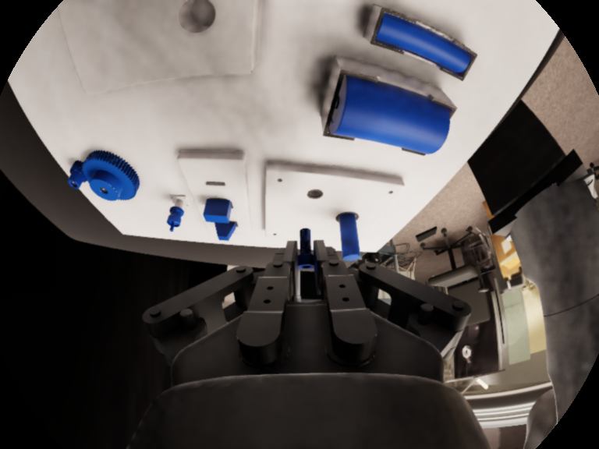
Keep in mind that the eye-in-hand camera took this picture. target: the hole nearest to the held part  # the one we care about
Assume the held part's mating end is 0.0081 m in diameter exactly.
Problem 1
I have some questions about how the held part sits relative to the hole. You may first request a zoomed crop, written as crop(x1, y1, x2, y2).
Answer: crop(260, 180, 360, 280)
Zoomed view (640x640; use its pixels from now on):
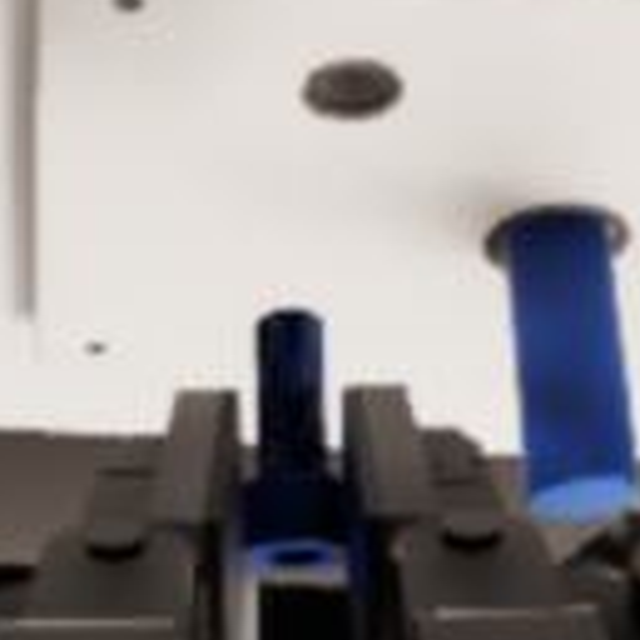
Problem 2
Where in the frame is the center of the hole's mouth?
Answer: (352, 91)
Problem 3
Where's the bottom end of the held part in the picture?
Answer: (288, 321)
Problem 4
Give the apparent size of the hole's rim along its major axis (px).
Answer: 70 px
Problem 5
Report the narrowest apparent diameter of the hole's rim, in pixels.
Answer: 42 px
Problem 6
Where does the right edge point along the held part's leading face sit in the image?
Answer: (323, 320)
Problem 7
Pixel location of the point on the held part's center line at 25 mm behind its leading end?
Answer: (294, 528)
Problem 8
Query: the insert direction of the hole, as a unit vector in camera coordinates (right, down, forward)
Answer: [0.00, -0.88, 0.48]
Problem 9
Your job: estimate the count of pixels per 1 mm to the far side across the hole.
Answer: 4.8
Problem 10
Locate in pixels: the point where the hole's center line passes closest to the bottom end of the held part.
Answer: (361, 301)
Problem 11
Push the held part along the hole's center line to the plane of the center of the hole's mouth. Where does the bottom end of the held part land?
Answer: (286, 114)
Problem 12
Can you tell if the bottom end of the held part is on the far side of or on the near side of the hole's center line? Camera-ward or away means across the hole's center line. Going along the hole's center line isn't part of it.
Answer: Far side
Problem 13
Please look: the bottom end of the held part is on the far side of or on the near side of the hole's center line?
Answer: Far side
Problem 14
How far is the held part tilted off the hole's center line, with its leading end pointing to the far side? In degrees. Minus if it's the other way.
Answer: -2.6
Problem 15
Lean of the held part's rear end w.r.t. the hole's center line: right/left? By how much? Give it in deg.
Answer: Right, 0.8 deg
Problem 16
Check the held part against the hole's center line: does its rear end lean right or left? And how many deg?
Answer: Right, 0.8 deg
